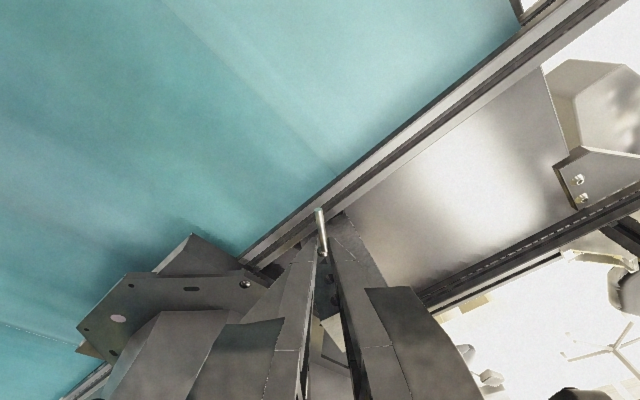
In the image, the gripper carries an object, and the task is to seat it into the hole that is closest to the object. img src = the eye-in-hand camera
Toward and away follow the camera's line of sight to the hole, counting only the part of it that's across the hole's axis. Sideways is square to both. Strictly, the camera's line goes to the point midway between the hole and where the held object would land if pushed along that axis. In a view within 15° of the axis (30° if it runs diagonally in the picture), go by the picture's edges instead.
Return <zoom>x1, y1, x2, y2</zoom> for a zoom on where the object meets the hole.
<zoom>280, 190, 380, 290</zoom>
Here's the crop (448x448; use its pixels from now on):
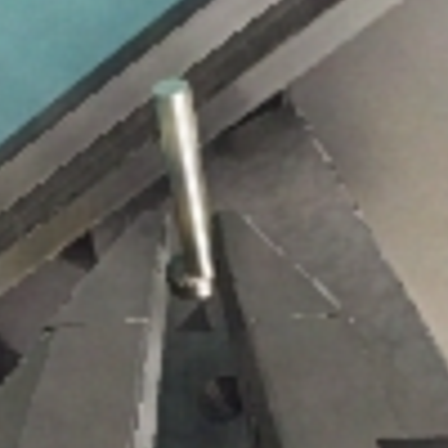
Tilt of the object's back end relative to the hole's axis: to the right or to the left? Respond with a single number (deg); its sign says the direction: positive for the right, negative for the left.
15.5
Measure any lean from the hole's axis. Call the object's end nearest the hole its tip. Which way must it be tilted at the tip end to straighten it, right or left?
right
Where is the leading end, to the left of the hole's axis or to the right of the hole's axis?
right
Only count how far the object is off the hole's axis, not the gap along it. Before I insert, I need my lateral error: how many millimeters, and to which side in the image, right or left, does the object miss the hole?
4 mm, right
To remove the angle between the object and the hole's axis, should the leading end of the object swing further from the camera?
yes
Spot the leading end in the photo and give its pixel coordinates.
(194, 283)
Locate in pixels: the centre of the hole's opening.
(222, 399)
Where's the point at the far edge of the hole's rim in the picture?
(212, 380)
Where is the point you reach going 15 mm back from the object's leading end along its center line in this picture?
(177, 183)
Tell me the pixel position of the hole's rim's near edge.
(233, 419)
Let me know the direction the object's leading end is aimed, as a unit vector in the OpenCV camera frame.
[0.14, 0.89, 0.44]
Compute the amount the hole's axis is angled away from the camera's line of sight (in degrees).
40.7°
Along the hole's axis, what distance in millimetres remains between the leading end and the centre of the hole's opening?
22 mm
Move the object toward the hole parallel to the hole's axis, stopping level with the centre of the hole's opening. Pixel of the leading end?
(252, 387)
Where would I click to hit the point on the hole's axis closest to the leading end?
(162, 297)
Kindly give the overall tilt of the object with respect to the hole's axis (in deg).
15.9°
